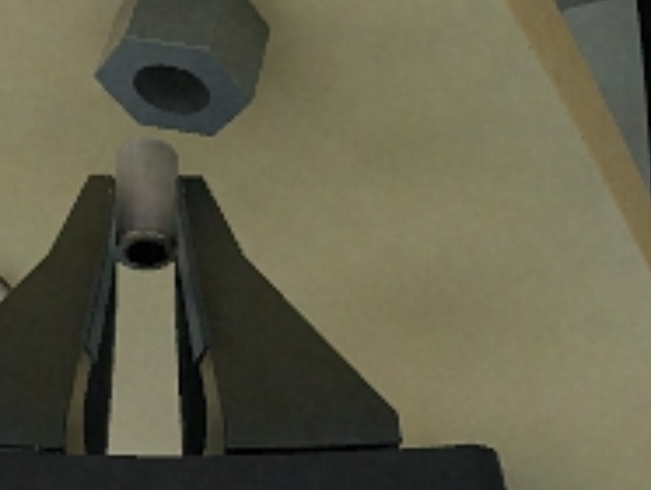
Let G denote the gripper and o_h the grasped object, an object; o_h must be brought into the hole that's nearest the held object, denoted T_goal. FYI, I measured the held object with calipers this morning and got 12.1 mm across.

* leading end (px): [146, 156]
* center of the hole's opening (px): [171, 90]
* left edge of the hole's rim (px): [133, 78]
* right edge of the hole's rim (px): [209, 102]
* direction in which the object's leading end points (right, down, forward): [0.00, -0.69, 0.72]
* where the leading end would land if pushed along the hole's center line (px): [162, 105]
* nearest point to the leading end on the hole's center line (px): [154, 142]
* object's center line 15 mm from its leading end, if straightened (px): [125, 224]
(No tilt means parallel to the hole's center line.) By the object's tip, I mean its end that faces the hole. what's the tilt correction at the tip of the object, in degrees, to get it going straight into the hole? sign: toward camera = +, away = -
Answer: +12°
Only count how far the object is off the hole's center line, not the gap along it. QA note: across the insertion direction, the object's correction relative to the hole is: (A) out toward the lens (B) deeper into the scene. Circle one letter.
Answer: A
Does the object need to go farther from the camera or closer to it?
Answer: Closer to the camera, by 5.7 mm.
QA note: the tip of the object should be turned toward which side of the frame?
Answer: Right
